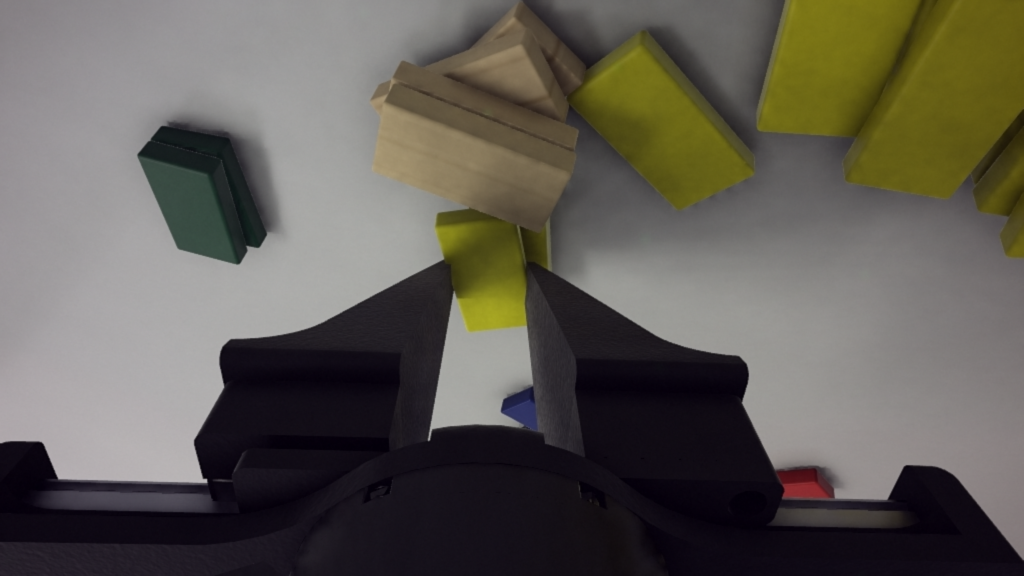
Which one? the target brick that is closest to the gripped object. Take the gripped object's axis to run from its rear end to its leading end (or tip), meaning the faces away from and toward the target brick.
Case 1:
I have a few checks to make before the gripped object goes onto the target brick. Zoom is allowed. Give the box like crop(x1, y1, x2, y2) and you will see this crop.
crop(370, 140, 580, 350)
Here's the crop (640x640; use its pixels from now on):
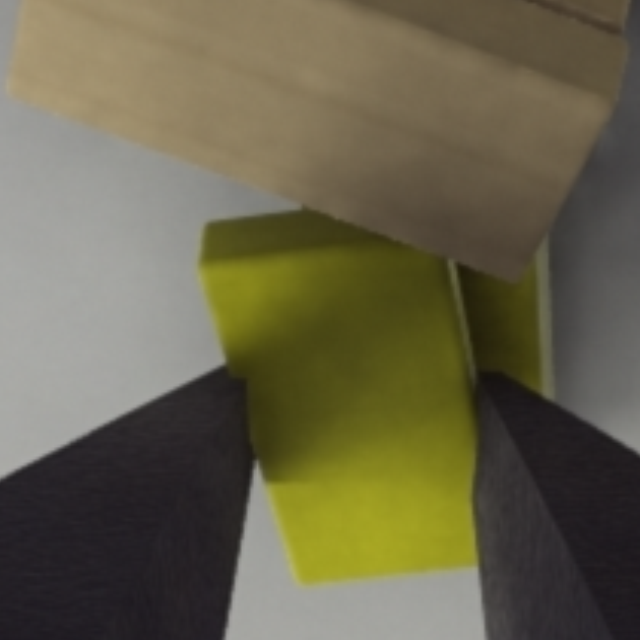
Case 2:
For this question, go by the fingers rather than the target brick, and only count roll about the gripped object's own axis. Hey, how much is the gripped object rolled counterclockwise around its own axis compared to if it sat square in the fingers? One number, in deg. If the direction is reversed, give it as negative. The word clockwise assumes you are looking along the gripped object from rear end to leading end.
12.2
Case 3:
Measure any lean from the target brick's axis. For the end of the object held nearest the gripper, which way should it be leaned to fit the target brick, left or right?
left
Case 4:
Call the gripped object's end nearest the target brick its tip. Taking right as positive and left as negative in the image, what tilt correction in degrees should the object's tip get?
10.4°
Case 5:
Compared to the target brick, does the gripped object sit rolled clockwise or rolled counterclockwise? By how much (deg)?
Counterclockwise, 6.7 degrees
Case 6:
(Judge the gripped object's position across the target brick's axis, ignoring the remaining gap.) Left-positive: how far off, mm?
5 mm
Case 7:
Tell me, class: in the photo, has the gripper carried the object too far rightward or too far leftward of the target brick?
It has carried it too far leftward.
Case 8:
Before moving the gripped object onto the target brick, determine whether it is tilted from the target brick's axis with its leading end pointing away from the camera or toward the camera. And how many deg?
Away, 10.4 degrees
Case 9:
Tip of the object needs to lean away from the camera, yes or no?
No
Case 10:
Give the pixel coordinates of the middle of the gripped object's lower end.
[363, 377]
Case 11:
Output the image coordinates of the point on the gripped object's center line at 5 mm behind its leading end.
[362, 414]
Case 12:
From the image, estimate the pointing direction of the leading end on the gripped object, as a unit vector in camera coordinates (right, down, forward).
[-0.01, -0.71, 0.71]
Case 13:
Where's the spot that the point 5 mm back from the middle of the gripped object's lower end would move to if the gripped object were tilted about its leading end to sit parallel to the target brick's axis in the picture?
[351, 418]
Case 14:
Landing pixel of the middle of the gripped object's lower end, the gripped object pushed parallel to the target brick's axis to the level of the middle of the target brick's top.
[374, 340]
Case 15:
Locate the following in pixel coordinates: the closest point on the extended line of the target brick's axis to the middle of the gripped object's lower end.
[415, 388]
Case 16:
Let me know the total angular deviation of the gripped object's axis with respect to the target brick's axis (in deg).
14.7 degrees
